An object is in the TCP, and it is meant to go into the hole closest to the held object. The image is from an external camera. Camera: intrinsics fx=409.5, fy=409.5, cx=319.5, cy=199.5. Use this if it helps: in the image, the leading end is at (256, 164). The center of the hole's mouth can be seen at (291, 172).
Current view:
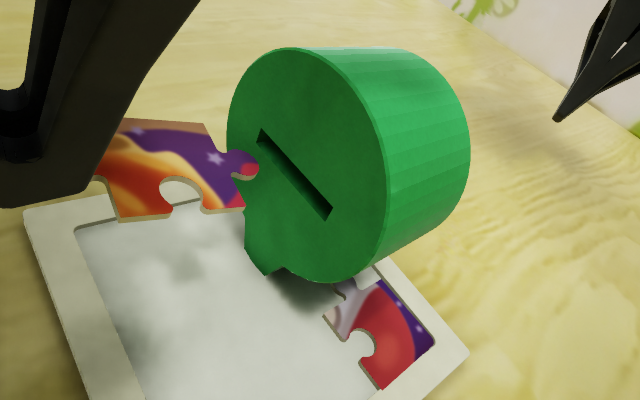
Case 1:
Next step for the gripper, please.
Tilt the object's back end 11 deg down in the image, pivoting on its leading end. Roll it 5 deg counterclockwise, as seen from its back end. Move the object 4.8 mm down in the image and 6.2 mm towards the camera. Then push it straight in.

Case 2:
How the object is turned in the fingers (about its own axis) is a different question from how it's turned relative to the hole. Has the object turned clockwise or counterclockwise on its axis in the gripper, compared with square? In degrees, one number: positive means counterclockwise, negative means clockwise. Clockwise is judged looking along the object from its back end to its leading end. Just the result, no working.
0

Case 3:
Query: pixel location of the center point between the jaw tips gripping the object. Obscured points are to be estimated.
(40, 178)

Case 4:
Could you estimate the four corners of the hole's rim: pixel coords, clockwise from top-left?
(261, 127), (333, 207), (325, 222), (255, 143)

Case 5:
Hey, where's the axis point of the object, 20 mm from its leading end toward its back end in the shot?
(188, 165)

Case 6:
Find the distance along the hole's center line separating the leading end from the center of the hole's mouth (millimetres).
6.6

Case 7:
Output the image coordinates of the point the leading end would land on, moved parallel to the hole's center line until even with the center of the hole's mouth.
(274, 160)

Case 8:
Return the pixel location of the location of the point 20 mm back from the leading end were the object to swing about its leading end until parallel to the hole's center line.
(190, 180)
